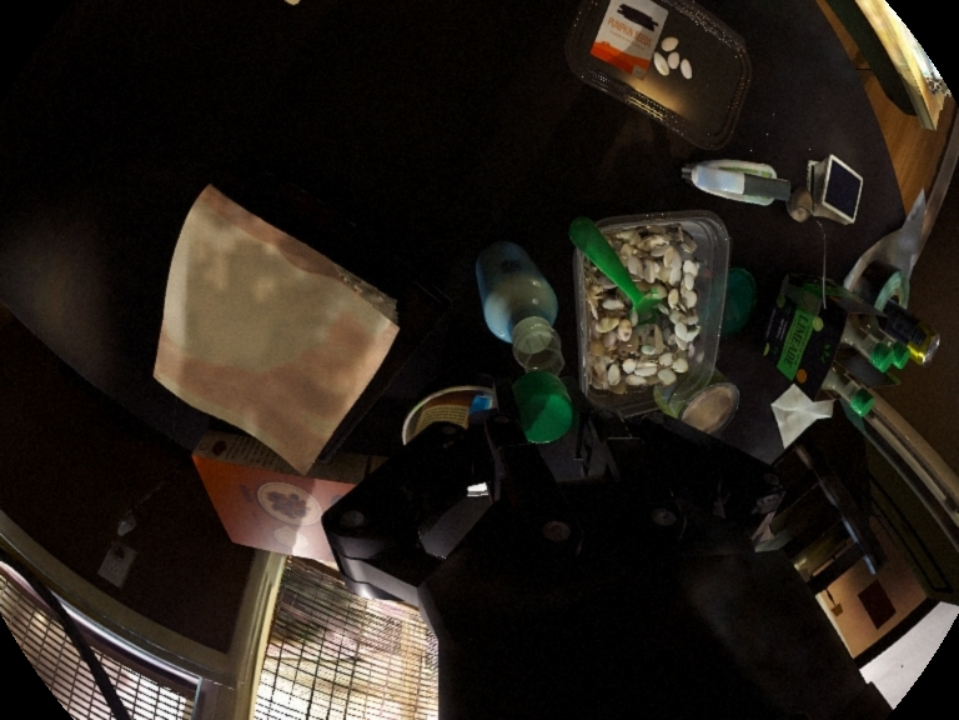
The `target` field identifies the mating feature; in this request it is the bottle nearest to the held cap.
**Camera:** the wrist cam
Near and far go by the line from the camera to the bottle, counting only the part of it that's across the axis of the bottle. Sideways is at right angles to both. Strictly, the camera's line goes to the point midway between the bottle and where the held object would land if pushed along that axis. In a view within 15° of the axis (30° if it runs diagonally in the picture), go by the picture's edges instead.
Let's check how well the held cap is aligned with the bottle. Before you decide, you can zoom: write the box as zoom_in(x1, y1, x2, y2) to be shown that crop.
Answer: zoom_in(460, 340, 600, 480)
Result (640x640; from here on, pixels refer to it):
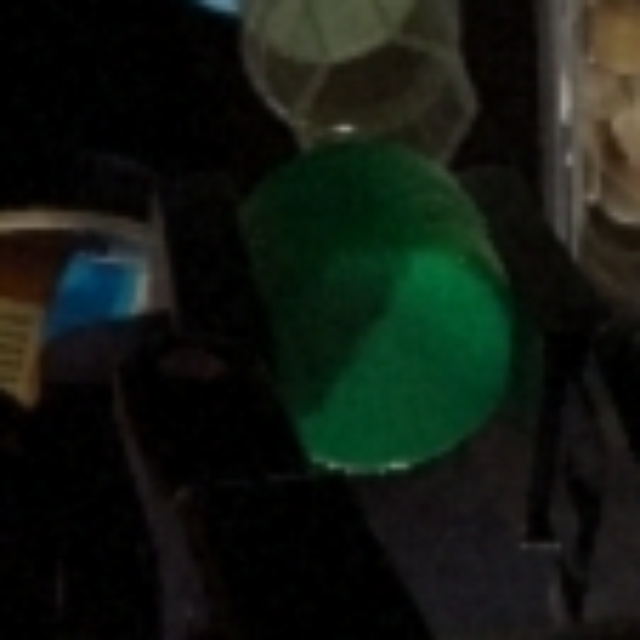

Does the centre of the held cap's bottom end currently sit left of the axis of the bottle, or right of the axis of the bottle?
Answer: left

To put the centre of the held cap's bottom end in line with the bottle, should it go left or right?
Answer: right

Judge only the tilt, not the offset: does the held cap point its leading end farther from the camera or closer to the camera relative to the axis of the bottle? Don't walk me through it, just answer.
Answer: farther

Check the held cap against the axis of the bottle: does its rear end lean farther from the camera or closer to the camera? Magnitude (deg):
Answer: 7 degrees closer
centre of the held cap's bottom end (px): x=350, y=256
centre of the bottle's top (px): x=385, y=115
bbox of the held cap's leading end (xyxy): [223, 139, 475, 365]
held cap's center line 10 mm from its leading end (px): x=369, y=311
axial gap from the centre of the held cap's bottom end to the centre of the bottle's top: 21 mm
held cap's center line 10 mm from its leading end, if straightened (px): x=371, y=321
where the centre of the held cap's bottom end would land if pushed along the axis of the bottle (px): x=311, y=136
